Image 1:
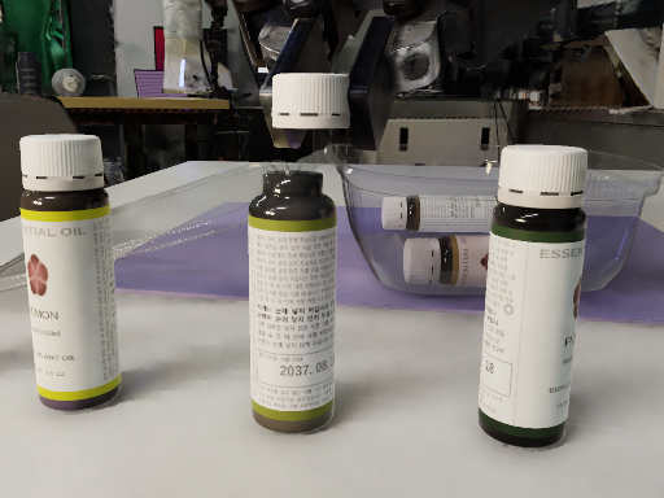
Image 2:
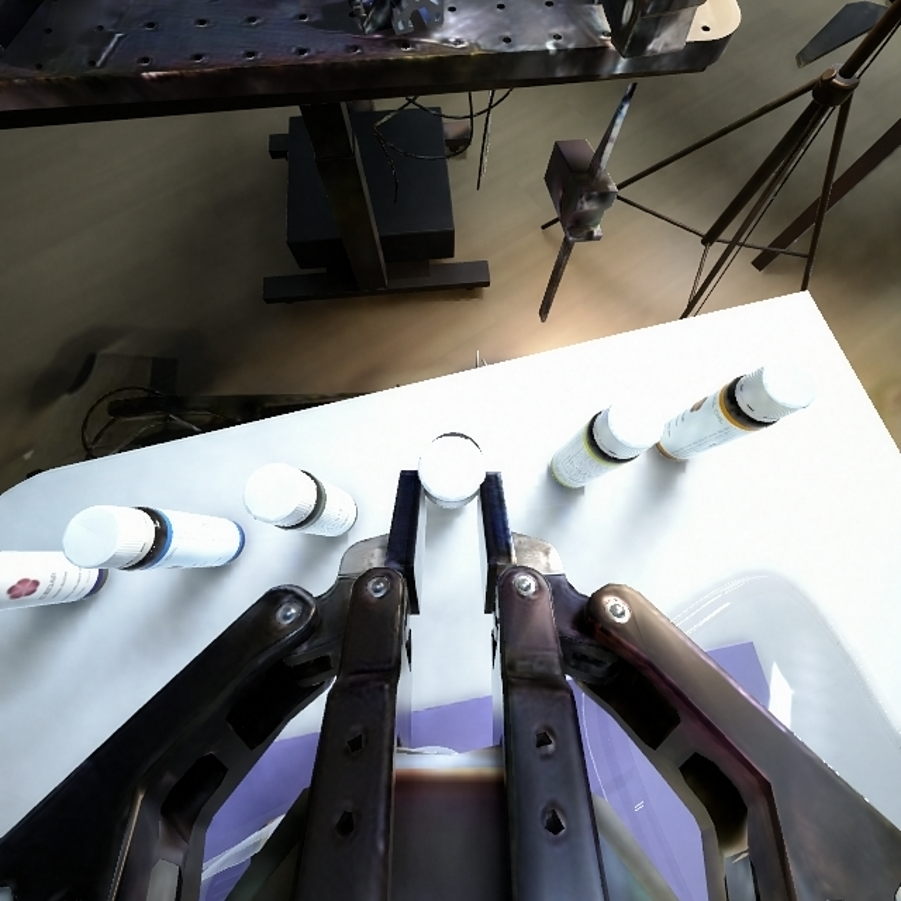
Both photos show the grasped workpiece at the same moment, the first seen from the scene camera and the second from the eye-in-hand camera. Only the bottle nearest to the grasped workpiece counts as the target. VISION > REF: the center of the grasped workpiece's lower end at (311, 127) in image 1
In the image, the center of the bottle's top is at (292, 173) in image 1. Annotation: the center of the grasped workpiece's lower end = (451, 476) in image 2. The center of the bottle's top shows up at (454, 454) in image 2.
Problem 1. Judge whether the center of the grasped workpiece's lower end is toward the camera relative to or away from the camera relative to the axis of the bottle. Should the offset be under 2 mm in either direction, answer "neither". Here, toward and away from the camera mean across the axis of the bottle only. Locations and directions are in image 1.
Away
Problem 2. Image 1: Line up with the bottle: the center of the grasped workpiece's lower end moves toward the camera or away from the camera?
Toward
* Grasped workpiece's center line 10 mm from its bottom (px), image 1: (311, 89)
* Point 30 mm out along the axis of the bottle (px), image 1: (292, 56)
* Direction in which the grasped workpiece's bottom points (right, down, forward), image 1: [0.00, 0.97, 0.22]
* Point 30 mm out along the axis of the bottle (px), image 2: (454, 430)
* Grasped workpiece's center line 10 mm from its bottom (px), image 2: (451, 470)
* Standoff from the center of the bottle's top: 11.8 mm
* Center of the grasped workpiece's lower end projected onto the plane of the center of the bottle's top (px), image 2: (451, 482)
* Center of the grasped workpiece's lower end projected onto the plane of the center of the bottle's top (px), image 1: (310, 169)
